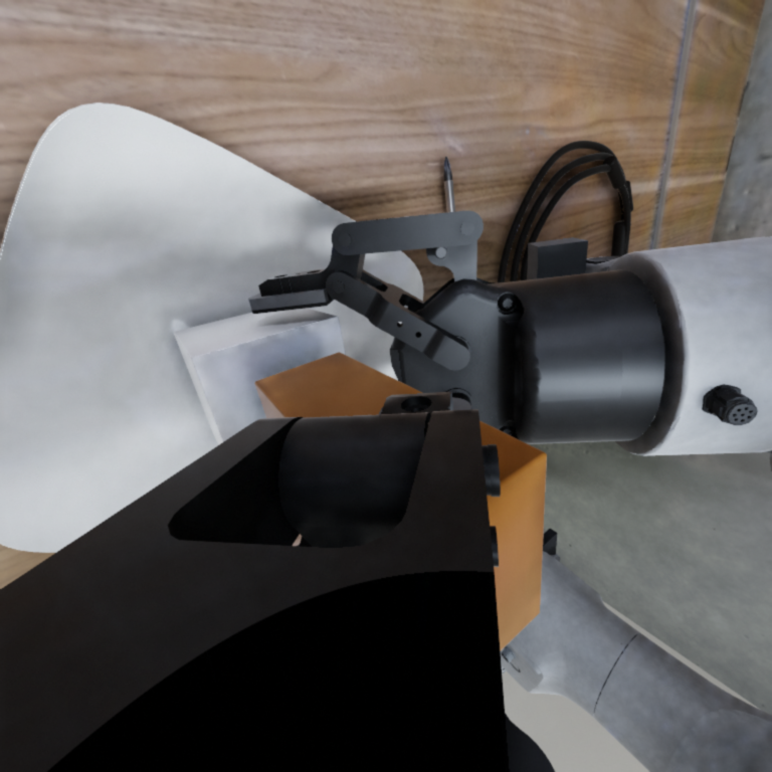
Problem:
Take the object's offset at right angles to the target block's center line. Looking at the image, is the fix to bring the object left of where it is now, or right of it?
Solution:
The fix is to bring it left.
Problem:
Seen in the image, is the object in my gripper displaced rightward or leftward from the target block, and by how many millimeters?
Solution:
Rightward, 3.9 mm
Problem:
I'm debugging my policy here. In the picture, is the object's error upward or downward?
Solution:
Downward
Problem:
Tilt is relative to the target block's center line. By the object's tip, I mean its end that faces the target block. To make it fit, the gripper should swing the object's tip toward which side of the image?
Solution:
Left
